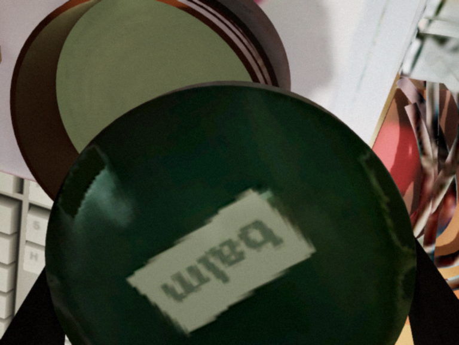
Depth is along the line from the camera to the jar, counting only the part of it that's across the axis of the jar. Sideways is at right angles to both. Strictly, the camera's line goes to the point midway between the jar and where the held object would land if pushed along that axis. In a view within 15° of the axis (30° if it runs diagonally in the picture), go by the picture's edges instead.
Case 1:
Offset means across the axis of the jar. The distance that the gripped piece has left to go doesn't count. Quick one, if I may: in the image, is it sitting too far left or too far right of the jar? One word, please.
right
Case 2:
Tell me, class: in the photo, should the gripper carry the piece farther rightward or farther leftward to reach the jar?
It should carry it farther leftward.
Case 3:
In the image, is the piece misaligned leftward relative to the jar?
No
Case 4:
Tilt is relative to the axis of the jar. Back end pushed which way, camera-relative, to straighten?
Away from the camera.
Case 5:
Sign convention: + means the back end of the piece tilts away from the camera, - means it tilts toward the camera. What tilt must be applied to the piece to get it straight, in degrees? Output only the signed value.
+13
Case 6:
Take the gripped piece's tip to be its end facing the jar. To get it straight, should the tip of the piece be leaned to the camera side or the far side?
Lean it 13° to the camera side.
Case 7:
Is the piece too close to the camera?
No.
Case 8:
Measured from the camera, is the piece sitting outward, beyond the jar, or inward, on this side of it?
Outward
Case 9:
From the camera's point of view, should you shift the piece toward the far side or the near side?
The near side
